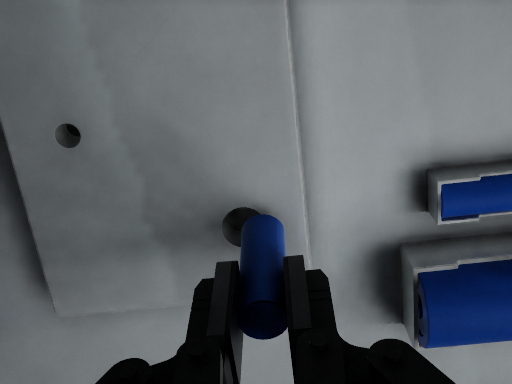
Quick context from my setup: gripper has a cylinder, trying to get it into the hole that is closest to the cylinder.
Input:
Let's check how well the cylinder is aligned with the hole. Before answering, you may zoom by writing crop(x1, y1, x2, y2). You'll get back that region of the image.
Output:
crop(200, 190, 370, 360)
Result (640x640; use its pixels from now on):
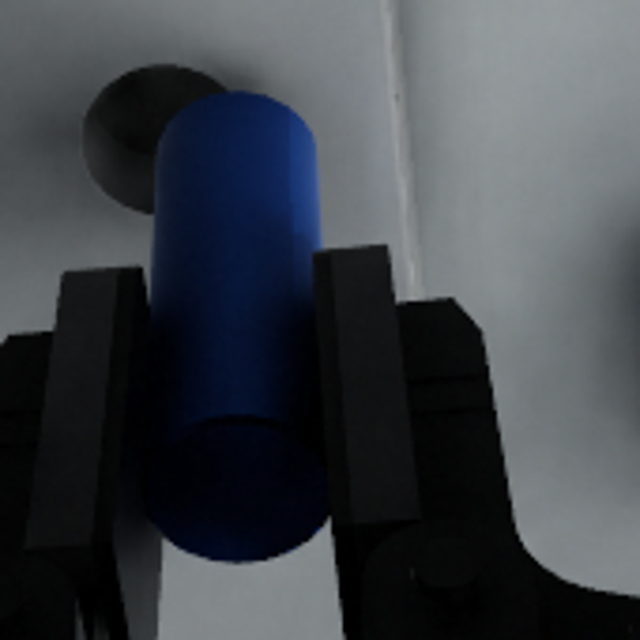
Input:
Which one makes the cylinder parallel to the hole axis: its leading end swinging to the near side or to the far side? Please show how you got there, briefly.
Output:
Leading end at [236, 156]
30 mm back along its center line: [237, 346]
If it were straight, that would be at [240, 306]
The difference has a component of 41.0 px to the far side
At about 9.84 px/mm, that's 41.0 / 9.84 = 4.2 mm
Its back end leans asin(4.2 / 30) = 8° that way, so its leading end points to the near side
Answer: Far side
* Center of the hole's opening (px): [164, 141]
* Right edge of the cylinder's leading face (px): [317, 157]
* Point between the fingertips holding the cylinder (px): [237, 389]
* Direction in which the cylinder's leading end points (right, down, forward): [0.01, -0.51, 0.86]
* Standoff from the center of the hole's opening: 3.4 mm
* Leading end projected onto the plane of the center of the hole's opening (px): [236, 141]
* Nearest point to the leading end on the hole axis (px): [164, 156]
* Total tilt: 8 degrees
